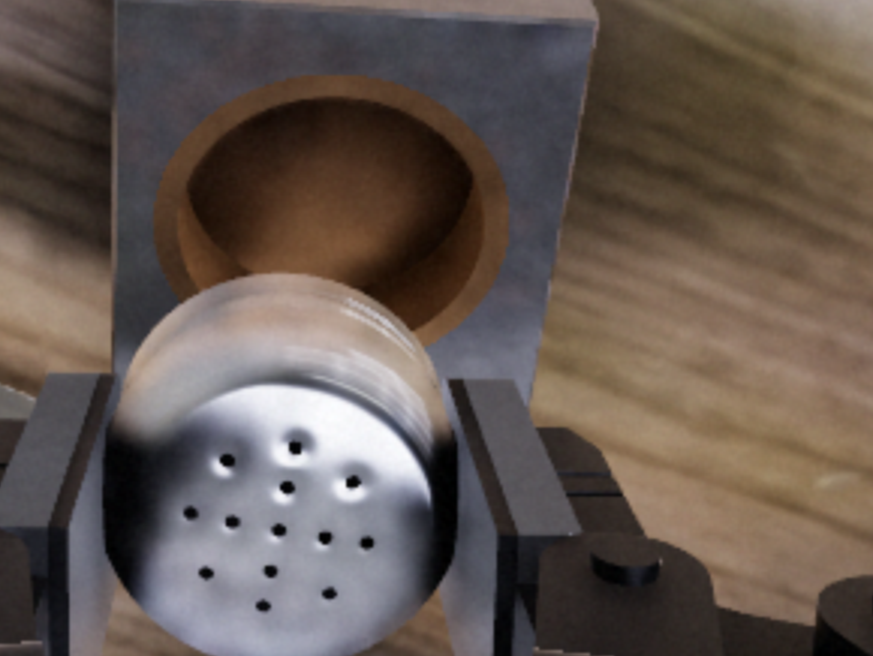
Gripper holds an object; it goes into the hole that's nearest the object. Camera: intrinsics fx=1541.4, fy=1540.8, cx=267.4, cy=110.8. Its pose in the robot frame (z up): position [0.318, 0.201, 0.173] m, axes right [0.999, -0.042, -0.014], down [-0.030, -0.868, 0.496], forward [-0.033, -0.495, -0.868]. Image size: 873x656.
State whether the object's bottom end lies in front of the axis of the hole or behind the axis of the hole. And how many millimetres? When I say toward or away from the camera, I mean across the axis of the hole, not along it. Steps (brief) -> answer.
Leading end at [281, 425], hole at [331, 230]
Gap along the axis ≈ 26.8 mm
Pushed straight in, it lands at [283, 272]
Its miss has a component of 40.9 px away from the viewer
Scale that way ≈ 7.08 px/mm
Offset = 40.9 / 7.08 = 5.8 mm
Final answer: behind, 5.8 mm
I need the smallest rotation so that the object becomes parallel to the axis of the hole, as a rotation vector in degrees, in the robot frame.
[15, 0, 0]
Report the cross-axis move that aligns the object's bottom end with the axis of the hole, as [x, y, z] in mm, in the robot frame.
[5.7, 5.7, 0.0]
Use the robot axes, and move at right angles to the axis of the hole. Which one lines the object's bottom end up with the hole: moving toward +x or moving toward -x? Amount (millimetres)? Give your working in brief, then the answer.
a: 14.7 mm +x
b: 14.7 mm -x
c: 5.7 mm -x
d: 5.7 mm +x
Move to the right ≈ 5.6 mm, along [1.00, -0.02, 0.00]
Move away from the viewer ≈ -5.8 mm, along [-0.02, -1.00, 0.00]
x: 5.6 × 1.0 + -5.8 × -0.02 = 5.7 mm
Final answer: d
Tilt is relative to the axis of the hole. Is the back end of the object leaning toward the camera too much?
Yes
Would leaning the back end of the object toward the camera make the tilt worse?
Yes
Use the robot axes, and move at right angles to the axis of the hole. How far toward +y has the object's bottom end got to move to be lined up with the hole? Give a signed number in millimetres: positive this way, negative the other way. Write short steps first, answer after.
Move to the right ≈ 5.6 mm, along [1.00, -0.02, 0.00]
Move away from the viewer ≈ -5.8 mm, along [-0.02, -1.00, 0.00]
y: 5.6 × -0.02 + -5.8 × -1.0 = 5.7 mm
Final answer: 5.7
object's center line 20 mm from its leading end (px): [279, 527]
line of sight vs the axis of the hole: 34°
